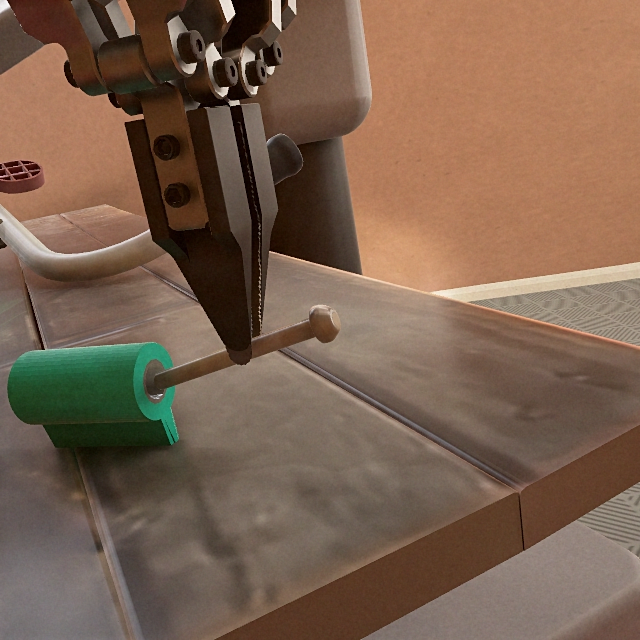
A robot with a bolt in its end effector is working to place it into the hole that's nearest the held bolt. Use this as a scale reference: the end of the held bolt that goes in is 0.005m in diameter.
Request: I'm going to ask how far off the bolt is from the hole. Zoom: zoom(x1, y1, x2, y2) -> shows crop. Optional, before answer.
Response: zoom(130, 300, 280, 450)
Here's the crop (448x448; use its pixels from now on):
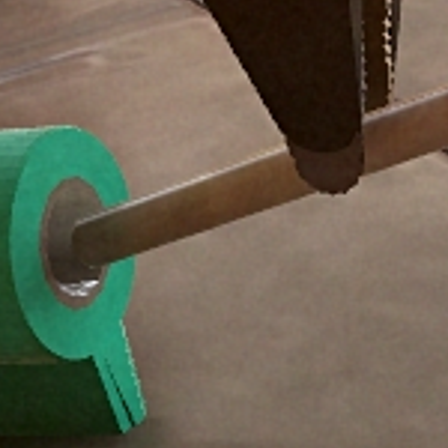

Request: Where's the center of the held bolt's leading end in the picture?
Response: (87, 243)

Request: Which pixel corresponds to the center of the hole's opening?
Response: (76, 242)

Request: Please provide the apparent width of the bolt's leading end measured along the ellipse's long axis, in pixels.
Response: 55 px

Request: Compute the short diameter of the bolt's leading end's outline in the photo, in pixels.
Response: 34 px

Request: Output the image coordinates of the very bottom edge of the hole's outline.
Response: (78, 297)

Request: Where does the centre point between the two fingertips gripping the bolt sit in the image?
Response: (353, 197)

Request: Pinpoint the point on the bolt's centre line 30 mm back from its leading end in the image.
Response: (362, 146)

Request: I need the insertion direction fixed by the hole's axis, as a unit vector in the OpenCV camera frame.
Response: [-0.95, 0.07, 0.30]

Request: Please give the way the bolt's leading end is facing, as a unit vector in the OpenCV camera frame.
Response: [-0.87, 0.31, 0.38]

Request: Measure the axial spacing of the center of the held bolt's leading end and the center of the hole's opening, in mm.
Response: 1.3 mm

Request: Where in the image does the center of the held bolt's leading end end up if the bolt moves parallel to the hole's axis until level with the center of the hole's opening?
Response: (74, 243)

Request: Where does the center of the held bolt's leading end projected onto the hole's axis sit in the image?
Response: (88, 242)

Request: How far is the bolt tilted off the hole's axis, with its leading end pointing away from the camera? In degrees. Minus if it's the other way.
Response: 7

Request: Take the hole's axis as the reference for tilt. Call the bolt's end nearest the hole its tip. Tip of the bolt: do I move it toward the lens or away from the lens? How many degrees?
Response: Toward the lens, 7°
